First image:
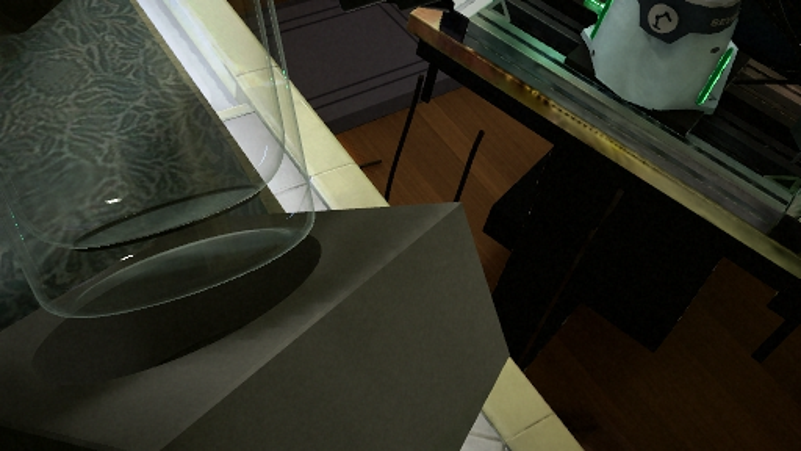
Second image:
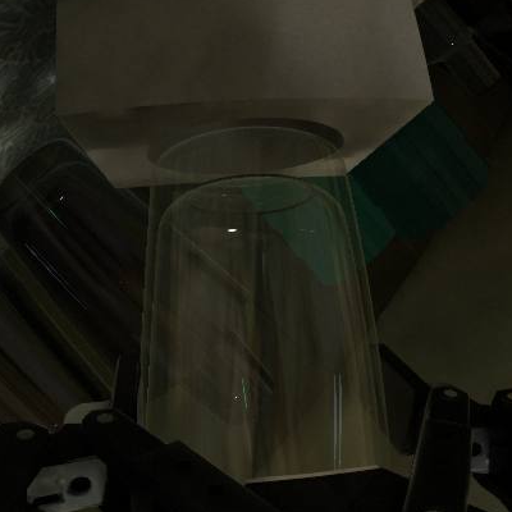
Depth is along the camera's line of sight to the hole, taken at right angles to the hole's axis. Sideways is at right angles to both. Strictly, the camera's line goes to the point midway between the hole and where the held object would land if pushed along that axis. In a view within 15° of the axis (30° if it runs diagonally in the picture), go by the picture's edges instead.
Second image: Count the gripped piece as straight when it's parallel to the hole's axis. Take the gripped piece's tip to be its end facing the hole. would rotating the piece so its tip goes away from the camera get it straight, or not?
no
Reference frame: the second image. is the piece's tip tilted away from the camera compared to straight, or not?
yes
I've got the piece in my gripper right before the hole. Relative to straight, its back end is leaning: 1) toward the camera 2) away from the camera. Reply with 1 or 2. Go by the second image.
1
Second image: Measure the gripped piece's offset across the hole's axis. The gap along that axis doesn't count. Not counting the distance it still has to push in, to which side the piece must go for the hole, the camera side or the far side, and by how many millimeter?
To the far side, 4.9 mm.
